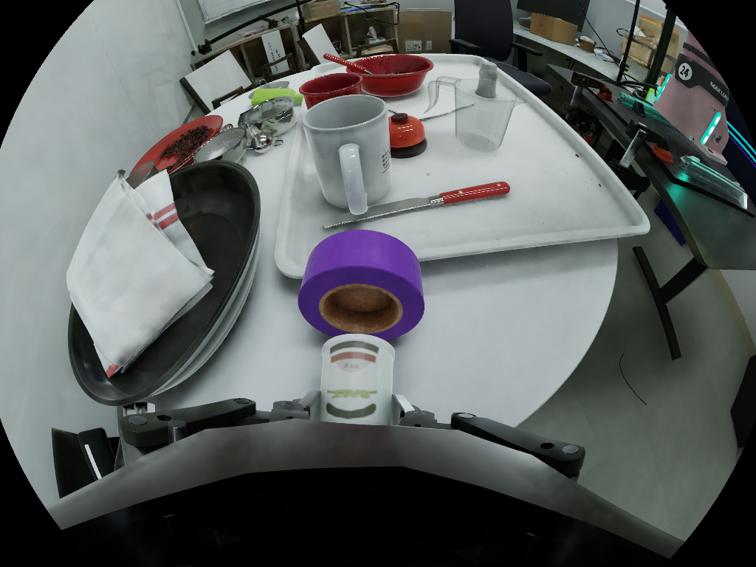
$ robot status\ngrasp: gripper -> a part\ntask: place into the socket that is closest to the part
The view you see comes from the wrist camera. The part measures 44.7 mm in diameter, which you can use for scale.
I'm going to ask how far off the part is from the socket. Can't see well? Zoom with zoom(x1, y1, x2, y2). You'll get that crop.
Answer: zoom(280, 270, 470, 460)
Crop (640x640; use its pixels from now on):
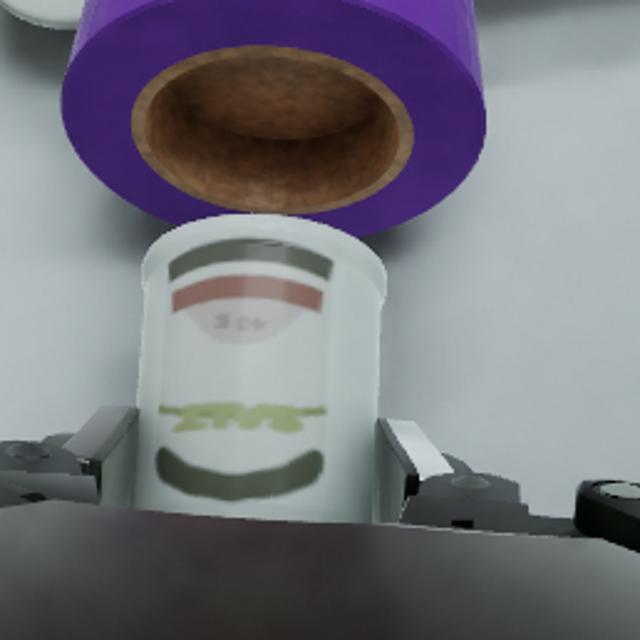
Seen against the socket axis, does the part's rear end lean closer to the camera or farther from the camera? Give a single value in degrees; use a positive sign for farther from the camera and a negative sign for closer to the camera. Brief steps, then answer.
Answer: If it were straight, the part would be seen about 63° from end-on
It's seen about 61° from end-on
Its rear end leans 63 - 61 = 2° closer to the camera, so its leading end points farther from the camera
Final answer: -2
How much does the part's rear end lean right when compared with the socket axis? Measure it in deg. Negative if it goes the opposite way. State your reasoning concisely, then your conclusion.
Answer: Leading end at (264, 276)
30 mm back along its center line: (256, 430)
If it were straight, that would be at (254, 431)
The difference has a component of 1.2 px right
At about 5.99 px/mm, that's 1.2 / 5.99 = 0.2 mm
Its rear end leans asin(0.2 / 30) = 0° that way
Final answer: 0
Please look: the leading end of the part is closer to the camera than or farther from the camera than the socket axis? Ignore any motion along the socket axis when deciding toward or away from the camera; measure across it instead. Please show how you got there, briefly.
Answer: Leading end at (264, 276), socket at (271, 140)
Gap along the axis ≈ 23.4 mm
Pushed straight in, it lands at (271, 170)
Its miss has a component of 30.0 px farther from the camera
Scale that way ≈ 2.97 px/mm
Offset = 30.0 / 2.97 = 10.1 mm
Final answer: Farther
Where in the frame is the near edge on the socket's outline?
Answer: (277, 56)
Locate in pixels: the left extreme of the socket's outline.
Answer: (144, 130)
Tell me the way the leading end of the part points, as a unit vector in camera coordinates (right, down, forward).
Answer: [0.01, -0.73, 0.68]
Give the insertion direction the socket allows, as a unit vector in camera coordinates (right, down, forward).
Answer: [0.02, -0.74, 0.67]
